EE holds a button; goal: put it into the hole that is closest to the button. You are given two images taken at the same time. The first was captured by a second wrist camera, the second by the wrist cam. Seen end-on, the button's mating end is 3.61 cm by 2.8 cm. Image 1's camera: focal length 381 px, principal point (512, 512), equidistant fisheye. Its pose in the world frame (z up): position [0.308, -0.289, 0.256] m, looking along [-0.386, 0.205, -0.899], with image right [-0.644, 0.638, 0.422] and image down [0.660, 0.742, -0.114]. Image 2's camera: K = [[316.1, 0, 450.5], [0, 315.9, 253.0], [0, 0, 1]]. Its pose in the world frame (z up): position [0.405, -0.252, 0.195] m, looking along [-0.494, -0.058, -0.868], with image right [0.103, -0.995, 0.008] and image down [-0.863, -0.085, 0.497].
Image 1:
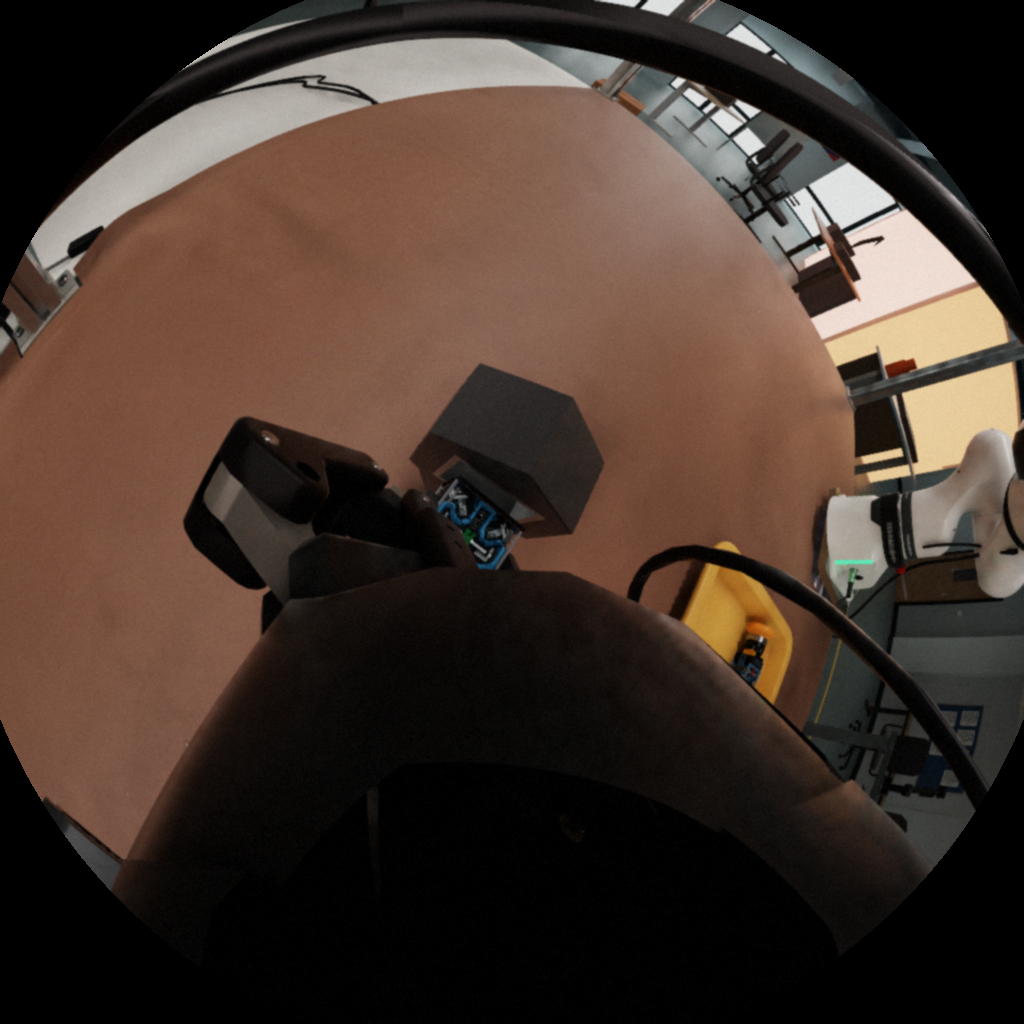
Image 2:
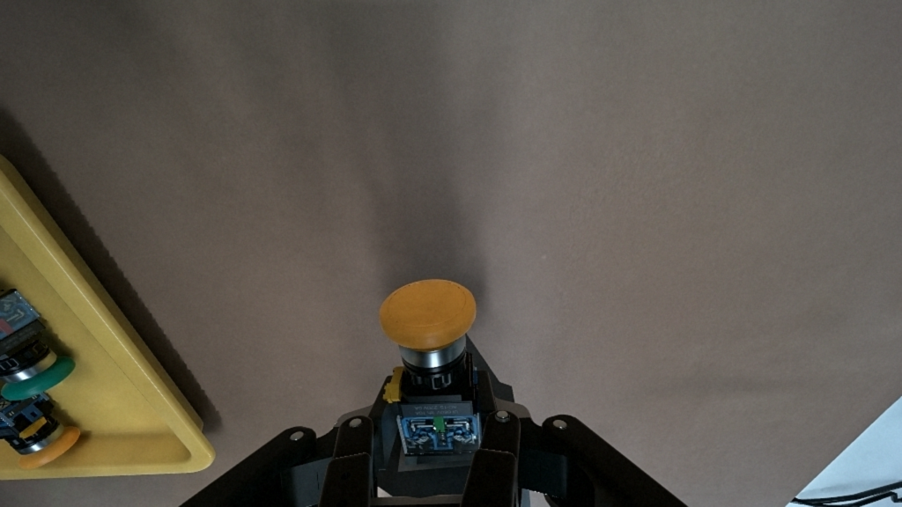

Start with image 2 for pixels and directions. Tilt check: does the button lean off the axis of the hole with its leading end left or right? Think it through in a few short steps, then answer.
Leading end at (444, 428)
50 mm back along its center line: (434, 352)
If it were straight, that would be at (424, 359)
The difference has a component of 11.3 px right
At about 2.35 px/mm, that's 11.3 / 2.35 = 4.8 mm
Its back end leans asin(4.8 / 50) = 6° that way, so its leading end points left
Final answer: left
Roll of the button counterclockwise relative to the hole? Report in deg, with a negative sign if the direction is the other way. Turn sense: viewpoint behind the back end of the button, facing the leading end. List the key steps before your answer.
Across its leading end, its midline runs from (409, 429) to (480, 427)
Matched to the hole, that would run from (409, 429) to (480, 426)
So it's rolled about 1° clockwise
Final answer: -1
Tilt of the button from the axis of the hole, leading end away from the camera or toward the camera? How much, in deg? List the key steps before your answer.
If it were straight, the button would be seen about 33° from end-on
It's seen about 36° from end-on
Its back end leans 36 - 33 = 3° away from the camera, so its leading end points toward the camera
Final answer: toward, 3°
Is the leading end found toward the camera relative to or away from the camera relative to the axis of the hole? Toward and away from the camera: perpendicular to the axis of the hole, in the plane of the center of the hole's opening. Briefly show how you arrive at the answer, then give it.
Image 2: leading end at (444, 428), hole at (447, 428)
Image 1: leading end at (482, 504), hole at (485, 494)
Let g be the gap along the axis, d the offset away from image 2's camera, and s the offset to the right in image 2
s ≈ -1.0 mm
In image 2 it looks 0.5 mm out along the axis: 0.54 g + 0.84 d = 0.5
In image 1 it looks 4.2 mm out along the axis: 0.95 g + 0.32 d + 0.02 s = 4.2
Solving: g = 5.4 mm, d = -2.9 mm
Final answer: toward
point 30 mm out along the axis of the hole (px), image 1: (452, 551)
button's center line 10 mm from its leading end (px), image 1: (469, 522)
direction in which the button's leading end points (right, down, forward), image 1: [0.54, -0.79, 0.28]
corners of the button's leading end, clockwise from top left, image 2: (413, 405), (479, 403), (482, 455), (405, 456)
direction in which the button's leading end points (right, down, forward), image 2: [0.09, 0.90, 0.43]
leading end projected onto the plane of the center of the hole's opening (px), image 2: (446, 434)
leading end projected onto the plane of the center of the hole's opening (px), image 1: (487, 493)
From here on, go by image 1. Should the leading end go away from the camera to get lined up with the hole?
yes
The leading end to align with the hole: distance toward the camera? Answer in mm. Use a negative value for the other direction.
-3.0
